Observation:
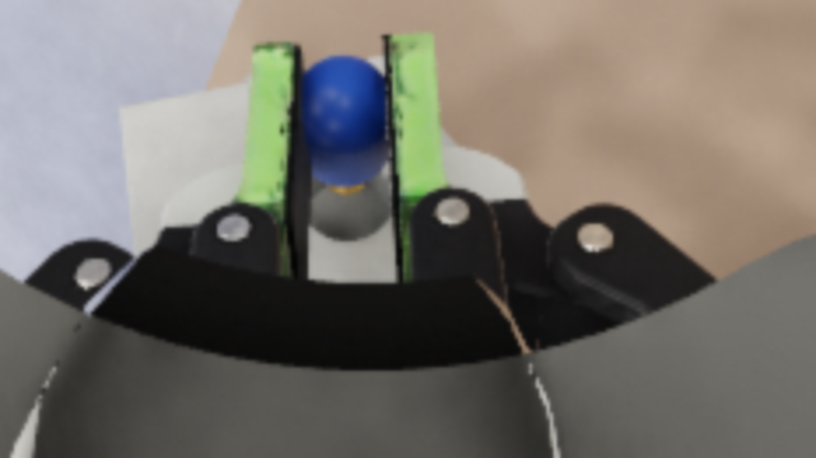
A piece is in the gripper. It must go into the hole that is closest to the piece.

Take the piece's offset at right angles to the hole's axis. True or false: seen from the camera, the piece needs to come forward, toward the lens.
True
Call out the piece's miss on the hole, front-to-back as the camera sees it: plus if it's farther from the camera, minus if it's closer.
+3.4 mm
